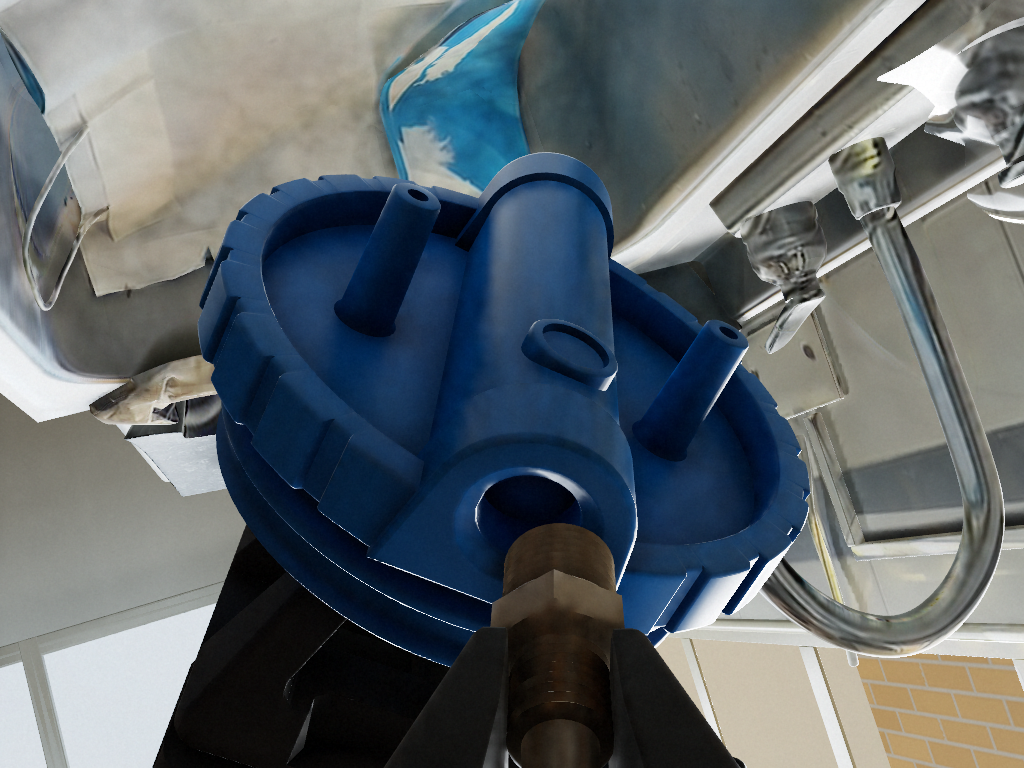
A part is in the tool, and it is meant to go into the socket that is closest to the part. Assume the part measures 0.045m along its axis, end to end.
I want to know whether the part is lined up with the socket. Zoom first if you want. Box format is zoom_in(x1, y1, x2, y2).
zoom_in(370, 328, 810, 768)
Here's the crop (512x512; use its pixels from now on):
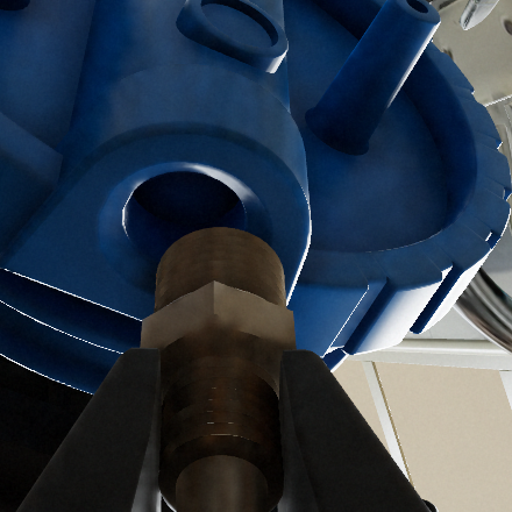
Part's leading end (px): (220, 275)
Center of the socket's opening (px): (183, 232)
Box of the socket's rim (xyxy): [105, 168, 262, 293]
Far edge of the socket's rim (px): (182, 293)
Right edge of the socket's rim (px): (262, 235)
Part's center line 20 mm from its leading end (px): (221, 411)
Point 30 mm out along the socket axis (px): (172, 440)
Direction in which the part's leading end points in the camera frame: [0.03, -0.47, 0.88]
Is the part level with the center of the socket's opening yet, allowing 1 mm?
No
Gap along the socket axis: 7.2 mm
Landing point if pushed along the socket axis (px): (220, 233)
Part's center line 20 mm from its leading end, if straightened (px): (218, 418)
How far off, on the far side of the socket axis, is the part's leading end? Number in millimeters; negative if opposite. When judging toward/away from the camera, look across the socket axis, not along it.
-0.2
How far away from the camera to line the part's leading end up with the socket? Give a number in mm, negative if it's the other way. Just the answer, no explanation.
0.2
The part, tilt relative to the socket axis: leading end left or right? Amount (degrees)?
1 degree left
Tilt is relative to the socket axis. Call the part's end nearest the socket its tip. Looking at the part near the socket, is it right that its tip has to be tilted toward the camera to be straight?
Yes
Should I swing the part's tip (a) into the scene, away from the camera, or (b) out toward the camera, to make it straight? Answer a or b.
b
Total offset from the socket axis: 4.1 mm
